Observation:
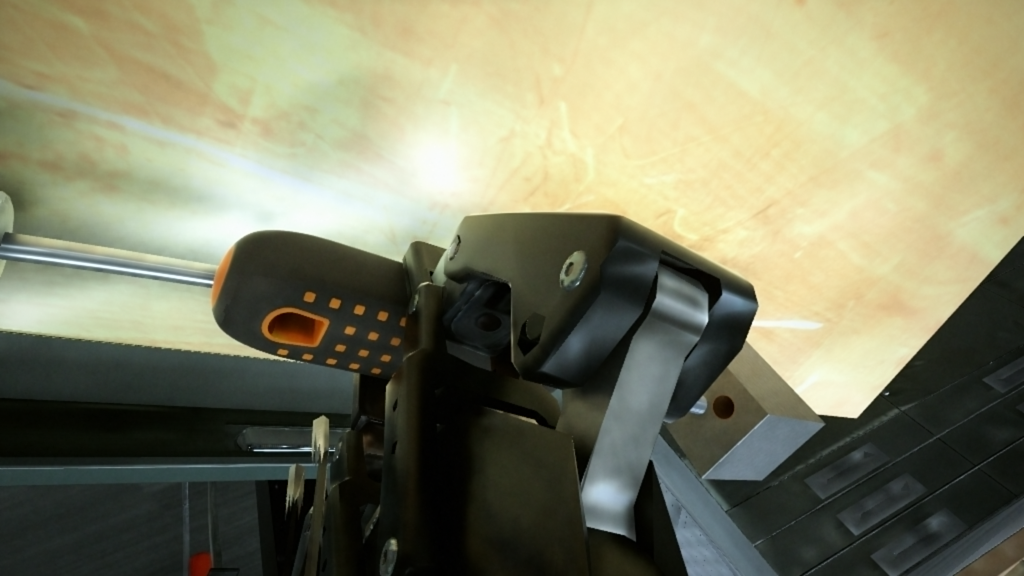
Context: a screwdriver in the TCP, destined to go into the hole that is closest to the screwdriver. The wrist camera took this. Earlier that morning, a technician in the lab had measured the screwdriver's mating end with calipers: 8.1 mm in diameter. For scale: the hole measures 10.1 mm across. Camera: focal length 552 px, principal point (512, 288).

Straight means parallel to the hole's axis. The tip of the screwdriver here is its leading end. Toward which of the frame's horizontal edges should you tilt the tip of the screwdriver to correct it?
Toward the top edge
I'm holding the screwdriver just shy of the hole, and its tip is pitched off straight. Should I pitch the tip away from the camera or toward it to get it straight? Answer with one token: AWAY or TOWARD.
AWAY
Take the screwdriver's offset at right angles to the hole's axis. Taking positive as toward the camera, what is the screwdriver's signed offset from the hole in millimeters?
+2.0 mm
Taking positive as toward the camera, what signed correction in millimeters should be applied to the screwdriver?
-2.0 mm
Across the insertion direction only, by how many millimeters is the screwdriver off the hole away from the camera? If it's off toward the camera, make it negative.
-2.0 mm
